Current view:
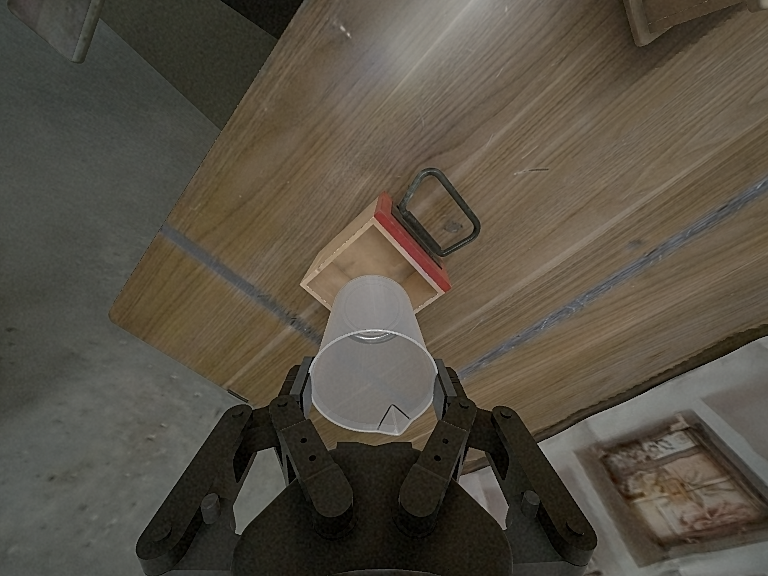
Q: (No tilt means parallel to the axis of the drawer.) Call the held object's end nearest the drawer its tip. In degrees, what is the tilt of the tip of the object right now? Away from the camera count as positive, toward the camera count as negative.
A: +7°
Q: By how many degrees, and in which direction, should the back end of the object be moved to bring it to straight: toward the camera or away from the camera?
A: 7°, away from the camera
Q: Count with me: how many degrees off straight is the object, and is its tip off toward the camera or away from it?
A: 7 degrees, away from the camera.
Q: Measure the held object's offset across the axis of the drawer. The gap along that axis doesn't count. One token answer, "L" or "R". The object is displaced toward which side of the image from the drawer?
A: R
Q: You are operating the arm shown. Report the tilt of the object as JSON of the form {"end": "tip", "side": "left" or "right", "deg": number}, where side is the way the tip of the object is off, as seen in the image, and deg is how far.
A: {"end": "tip", "side": "left", "deg": 4}
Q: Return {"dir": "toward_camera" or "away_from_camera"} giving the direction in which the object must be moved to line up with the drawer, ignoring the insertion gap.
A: {"dir": "away_from_camera"}
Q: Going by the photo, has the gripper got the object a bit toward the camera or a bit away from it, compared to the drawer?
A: A bit toward the camera, 16 mm.
